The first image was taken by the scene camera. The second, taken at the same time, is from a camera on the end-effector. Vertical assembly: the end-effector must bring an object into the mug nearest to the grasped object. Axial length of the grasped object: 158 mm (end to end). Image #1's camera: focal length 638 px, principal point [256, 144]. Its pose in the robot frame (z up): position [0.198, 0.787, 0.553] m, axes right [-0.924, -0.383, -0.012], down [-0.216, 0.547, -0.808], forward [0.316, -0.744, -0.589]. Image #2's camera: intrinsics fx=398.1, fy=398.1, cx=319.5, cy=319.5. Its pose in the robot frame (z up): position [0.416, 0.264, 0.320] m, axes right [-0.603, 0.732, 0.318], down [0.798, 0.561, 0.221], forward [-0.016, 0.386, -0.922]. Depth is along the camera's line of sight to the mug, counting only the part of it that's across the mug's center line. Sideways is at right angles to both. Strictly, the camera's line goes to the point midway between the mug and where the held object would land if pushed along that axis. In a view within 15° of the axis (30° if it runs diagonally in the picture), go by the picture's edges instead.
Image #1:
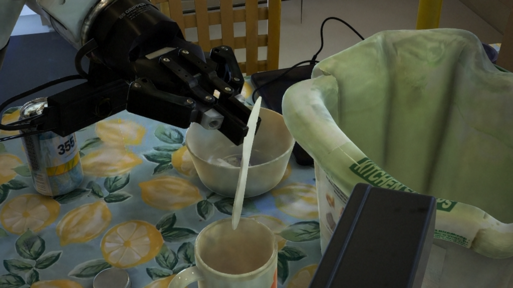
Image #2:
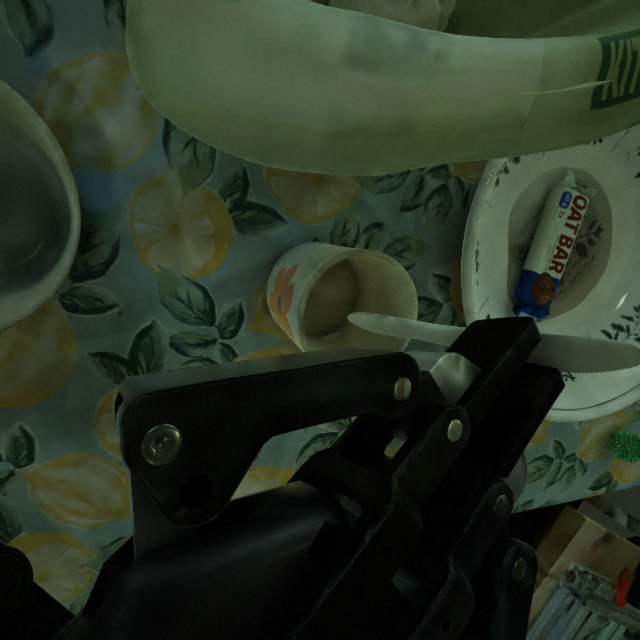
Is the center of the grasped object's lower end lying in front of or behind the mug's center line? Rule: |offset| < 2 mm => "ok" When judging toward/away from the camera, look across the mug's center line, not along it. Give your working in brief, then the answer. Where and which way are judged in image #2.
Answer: Image #2: leading end at [348, 318], mug at [361, 316]
Image #1: leading end at [234, 229], mug at [236, 245]
Let g be the gap along the axis, d the offset away from image #2's camera, and s the offset downward in image #2
s ≈ 4.6 mm
In image #2 it looks -6.2 mm out along the axis: 0.46 g + 0.89 d - 0.02 s = -6.2
In image #1 it looks 16.0 mm out along the axis: 0.71 g - 0.68 d + 0.2 s = 16.0
Solving: g = 9.8 mm, d = -11.9 mm
So: in front

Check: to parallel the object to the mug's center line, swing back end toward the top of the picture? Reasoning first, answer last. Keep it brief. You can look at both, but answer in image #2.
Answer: Leading end at [348, 318]
50 mm back along its center line: [394, 325]
If it were straight, that would be at [389, 341]
The difference has a component of 16.0 px toward the top of the picture
At about 2.1 px/mm, that's 16.0 / 2.1 = 7.6 mm
Its back end leans asin(7.6 / 50) = 9° that way, so its leading end points toward the bottom of the picture
So: no
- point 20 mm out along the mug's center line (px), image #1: [235, 230]
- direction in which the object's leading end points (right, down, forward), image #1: [-0.14, 0.79, 0.59]
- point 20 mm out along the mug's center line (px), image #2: [375, 324]
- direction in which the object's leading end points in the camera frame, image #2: [-0.37, -0.07, 0.93]
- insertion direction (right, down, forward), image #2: [-0.32, -0.22, 0.92]
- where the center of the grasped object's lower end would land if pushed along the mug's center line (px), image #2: [342, 315]
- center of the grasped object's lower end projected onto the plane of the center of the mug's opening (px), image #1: [234, 236]

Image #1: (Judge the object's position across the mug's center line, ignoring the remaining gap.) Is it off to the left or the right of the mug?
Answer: left

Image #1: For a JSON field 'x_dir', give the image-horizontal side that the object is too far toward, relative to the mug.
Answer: left
